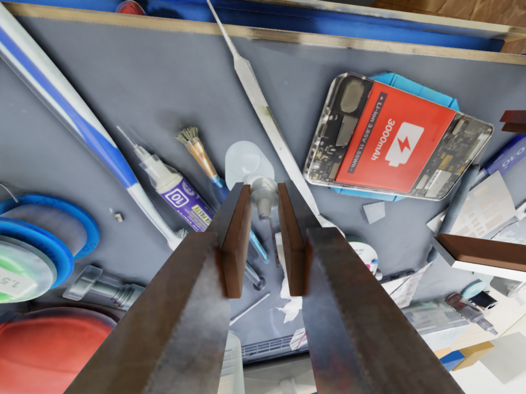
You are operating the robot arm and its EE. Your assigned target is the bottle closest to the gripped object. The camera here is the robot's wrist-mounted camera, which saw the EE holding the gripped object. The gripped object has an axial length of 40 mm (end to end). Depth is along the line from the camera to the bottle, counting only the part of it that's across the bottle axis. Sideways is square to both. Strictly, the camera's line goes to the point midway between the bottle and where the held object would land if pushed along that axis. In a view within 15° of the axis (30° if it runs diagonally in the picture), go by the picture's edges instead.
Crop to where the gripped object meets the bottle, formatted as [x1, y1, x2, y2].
[220, 170, 320, 270]
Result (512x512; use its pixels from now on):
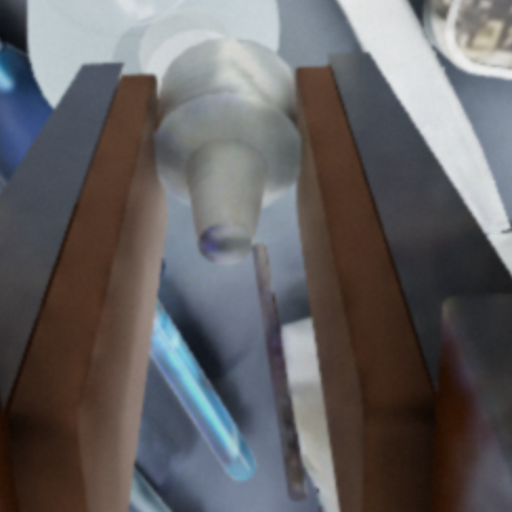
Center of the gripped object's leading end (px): (228, 98)
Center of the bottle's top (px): (196, 76)
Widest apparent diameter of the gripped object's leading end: 139 px
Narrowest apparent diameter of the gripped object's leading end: 116 px
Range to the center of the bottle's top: 8.8 cm
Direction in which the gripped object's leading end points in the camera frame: [0.02, -0.59, 0.81]
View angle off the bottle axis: 25°
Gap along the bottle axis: 5 mm
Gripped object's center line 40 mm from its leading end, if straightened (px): (381, 399)
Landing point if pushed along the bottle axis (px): (218, 78)
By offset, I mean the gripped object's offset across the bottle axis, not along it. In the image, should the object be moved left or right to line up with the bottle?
Left
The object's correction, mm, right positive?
-2 mm
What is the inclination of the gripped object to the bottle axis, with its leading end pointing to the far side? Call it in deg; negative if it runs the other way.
-4
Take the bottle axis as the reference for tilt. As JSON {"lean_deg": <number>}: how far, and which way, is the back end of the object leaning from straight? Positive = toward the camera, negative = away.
{"lean_deg": -4}
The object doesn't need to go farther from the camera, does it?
No, it doesn't.
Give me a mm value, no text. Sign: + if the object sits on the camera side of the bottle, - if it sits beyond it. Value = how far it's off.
-1
